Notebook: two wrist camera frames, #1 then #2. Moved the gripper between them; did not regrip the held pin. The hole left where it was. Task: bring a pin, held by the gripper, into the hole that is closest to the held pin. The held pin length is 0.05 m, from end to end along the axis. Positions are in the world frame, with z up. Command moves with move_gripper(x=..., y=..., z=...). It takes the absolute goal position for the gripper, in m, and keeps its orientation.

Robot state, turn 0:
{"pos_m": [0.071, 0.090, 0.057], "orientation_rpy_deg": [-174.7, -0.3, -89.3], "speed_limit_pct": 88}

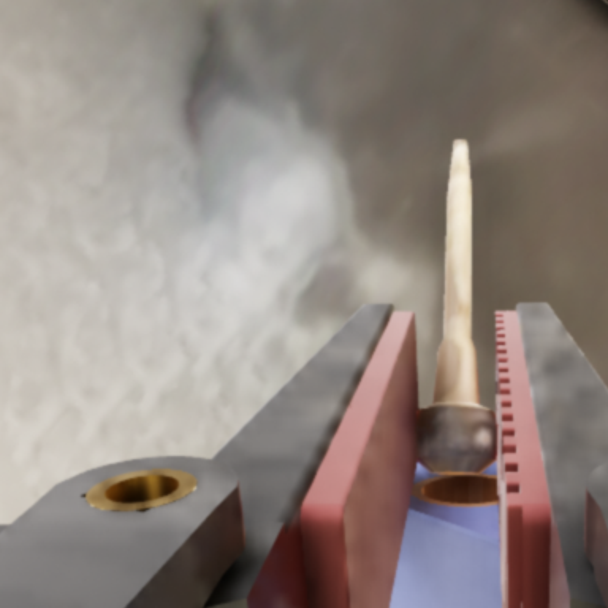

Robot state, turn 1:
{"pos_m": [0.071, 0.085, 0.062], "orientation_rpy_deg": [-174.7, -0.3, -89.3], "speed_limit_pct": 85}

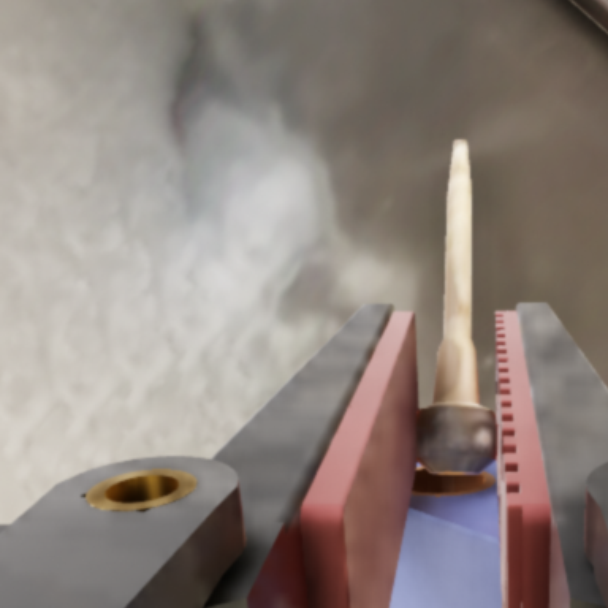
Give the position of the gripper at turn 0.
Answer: [0.071, 0.090, 0.057]
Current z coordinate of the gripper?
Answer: 0.062 m
